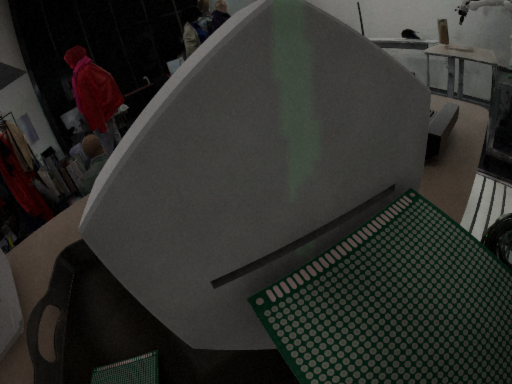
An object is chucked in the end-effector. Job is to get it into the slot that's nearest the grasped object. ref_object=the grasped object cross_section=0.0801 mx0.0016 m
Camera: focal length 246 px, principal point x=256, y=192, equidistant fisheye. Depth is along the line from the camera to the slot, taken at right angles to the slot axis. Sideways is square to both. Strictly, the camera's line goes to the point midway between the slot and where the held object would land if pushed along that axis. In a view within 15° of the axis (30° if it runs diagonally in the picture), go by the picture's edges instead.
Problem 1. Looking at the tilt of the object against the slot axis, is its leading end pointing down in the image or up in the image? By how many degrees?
Up, 1°

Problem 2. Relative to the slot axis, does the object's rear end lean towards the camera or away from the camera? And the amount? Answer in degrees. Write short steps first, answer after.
If it were straight, the object would be seen about 59° from end-on
It's seen about 67° from end-on
Its rear end leans 67 - 59 = 8° away from the camera, so its leading end points towards the camera
Answer: Away, 8°

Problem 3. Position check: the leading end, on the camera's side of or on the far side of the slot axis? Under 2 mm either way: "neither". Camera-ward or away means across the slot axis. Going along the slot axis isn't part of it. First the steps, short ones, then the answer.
Leading end at x=345, y=237, slot at x=318, y=232
Gap along the axis ≈ 6.7 mm
Pushed straight in, it lands at x=334, y=227
Its miss has a component of 7.5 px away from the camera
Scale that way ≈ 1.55 px/mm
Offset = 7.5 / 1.55 = 4.8 mm
Answer: Far side

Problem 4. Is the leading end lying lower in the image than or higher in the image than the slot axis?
Higher

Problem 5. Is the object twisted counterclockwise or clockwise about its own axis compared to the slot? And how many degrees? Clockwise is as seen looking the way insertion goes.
Counterclockwise, 1°
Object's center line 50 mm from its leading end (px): x=445, y=339
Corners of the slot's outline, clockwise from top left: x=209, y=281, x=395, y=183, x=394, y=191, x=214, y=289
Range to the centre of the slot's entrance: 8.9 cm
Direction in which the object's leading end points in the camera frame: [-0.47, -0.54, 0.70]
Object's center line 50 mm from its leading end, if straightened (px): x=449, y=339
